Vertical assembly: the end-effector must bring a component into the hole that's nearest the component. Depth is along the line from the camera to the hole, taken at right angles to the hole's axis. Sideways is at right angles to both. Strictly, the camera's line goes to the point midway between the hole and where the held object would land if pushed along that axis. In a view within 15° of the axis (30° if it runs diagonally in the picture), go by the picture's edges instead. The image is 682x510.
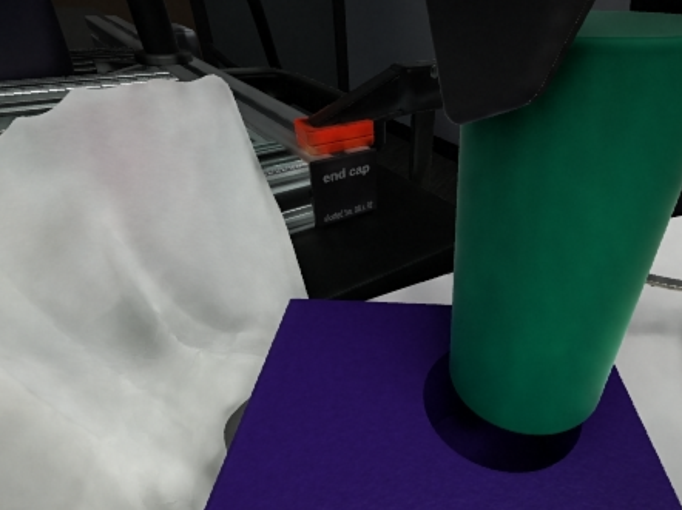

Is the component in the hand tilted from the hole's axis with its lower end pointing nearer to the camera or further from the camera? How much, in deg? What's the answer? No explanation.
1° further
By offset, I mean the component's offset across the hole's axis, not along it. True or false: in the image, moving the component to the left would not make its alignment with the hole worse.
True
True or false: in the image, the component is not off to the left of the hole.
True
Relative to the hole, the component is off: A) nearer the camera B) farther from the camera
B
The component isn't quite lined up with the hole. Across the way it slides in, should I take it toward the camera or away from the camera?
toward
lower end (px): (522, 371)
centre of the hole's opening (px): (501, 397)
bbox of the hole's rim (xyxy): [423, 341, 582, 472]
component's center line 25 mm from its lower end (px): (544, 266)
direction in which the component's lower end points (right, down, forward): [0.01, 0.79, 0.61]
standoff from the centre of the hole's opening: 1.5 mm
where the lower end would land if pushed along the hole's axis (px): (521, 376)
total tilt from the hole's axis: 3°
